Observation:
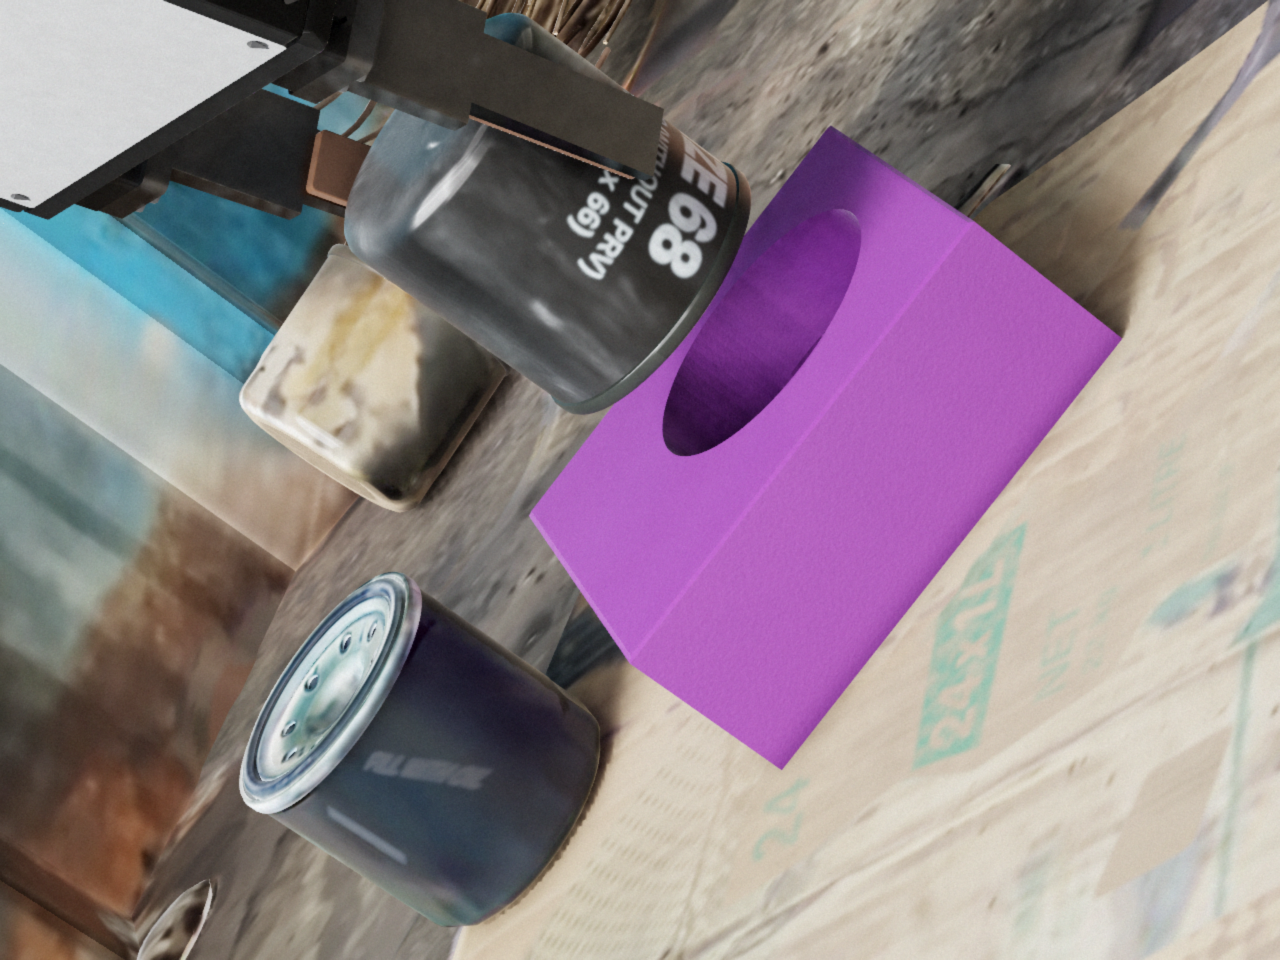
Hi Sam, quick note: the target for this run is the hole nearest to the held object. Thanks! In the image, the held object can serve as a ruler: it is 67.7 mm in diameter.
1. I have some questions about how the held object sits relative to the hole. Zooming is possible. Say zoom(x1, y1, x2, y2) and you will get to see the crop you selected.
zoom(140, 0, 840, 700)
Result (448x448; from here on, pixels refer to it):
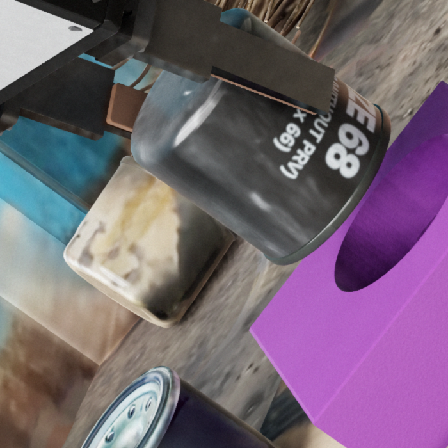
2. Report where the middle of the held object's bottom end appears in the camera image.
[331, 188]
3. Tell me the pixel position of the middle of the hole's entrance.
[396, 212]
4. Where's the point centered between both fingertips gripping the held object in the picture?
[270, 119]
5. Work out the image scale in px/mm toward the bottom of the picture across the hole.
2.8
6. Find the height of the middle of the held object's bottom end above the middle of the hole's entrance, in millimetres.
26.2
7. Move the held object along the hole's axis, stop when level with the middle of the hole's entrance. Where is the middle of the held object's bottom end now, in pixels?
[386, 230]
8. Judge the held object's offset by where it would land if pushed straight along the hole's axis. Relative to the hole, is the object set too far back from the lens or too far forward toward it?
Too far forward toward the lens, 3.0 mm.
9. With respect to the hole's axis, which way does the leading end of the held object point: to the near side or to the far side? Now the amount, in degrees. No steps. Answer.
2° to the far side
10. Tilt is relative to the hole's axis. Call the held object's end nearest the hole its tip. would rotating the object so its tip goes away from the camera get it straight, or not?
no
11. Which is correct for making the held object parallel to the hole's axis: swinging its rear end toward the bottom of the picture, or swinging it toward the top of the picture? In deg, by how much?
1° up
